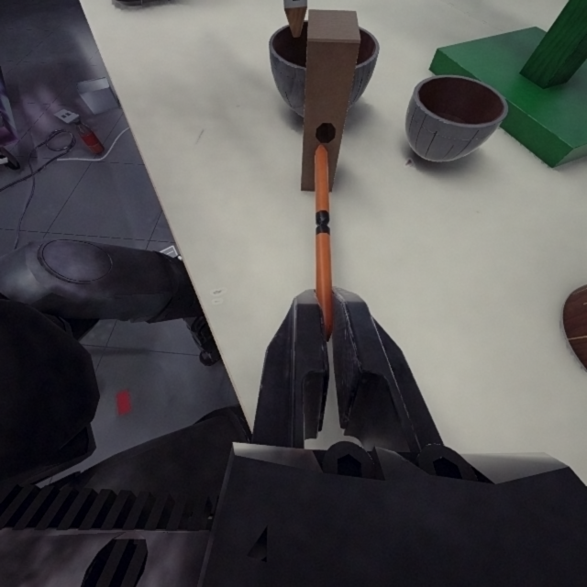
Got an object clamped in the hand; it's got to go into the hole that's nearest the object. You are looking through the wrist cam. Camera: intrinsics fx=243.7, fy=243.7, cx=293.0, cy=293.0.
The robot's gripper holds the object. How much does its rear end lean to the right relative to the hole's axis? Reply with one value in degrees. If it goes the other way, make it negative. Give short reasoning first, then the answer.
Leading end at [320, 146]
50 mm back along its center line: [322, 217]
If it were straight, that would be at [321, 215]
The difference has a component of 0.9 px to the right
At about 2.11 px/mm, that's 0.9 / 2.11 = 0.4 mm
Its rear end leans asin(0.4 / 50) = 0° that way
So: 0
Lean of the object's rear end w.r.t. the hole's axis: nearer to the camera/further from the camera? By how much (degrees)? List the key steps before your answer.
Leading end at [320, 146]
50 mm back along its center line: [322, 217]
If it were straight, that would be at [321, 215]
The difference has a component of 1.8 px further from the camera
At about 1.48 px/mm, that's 1.8 / 1.48 = 1.2 mm
Its rear end leans asin(1.2 / 50) = 1° that way, so its leading end points nearer to the camera
So: 1° further
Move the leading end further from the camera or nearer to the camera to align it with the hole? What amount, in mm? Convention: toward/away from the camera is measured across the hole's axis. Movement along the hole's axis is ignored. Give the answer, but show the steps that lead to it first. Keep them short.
Leading end at [320, 146], hole at [325, 133]
Gap along the axis ≈ 2.6 mm
Pushed straight in, it lands at [320, 143]
Its miss has a component of 10.0 px further from the camera
Scale that way ≈ 1.79 px/mm
Offset = 10.0 / 1.79 = 5.6 mm
So: 5.6 mm nearer
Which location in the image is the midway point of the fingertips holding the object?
[322, 295]
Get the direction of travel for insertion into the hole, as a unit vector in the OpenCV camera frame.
[0.04, -0.91, 0.42]
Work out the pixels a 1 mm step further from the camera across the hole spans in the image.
1.9
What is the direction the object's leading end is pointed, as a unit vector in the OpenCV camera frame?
[0.03, -0.92, 0.40]
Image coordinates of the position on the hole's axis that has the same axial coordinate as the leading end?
[325, 136]
